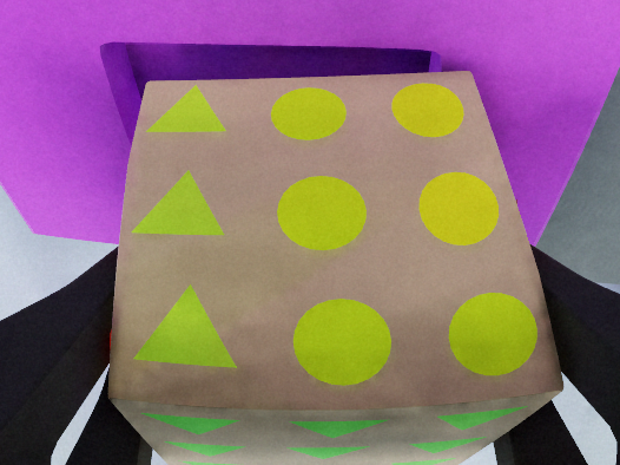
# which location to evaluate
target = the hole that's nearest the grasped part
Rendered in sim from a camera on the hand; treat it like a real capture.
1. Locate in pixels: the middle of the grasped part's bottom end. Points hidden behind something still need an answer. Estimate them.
x=314, y=173
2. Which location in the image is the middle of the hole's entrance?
x=275, y=155
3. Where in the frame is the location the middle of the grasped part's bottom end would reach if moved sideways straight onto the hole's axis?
x=273, y=171
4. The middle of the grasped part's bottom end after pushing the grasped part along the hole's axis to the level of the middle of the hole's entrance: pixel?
x=315, y=157
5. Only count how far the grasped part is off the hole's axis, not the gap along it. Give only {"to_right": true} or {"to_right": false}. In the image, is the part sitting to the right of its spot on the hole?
{"to_right": true}
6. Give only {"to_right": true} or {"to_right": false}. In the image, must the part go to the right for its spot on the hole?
{"to_right": false}
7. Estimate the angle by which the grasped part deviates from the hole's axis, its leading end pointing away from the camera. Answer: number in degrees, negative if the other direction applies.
+1
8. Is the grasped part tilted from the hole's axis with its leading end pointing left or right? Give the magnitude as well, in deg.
3° left
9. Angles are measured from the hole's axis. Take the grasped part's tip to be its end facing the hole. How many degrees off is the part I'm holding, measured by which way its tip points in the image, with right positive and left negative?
-3°
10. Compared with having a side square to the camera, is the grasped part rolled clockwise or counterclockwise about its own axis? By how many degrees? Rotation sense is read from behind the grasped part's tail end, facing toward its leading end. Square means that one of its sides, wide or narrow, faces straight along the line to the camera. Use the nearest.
1° counterclockwise
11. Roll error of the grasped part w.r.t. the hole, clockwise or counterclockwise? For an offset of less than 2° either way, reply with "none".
none
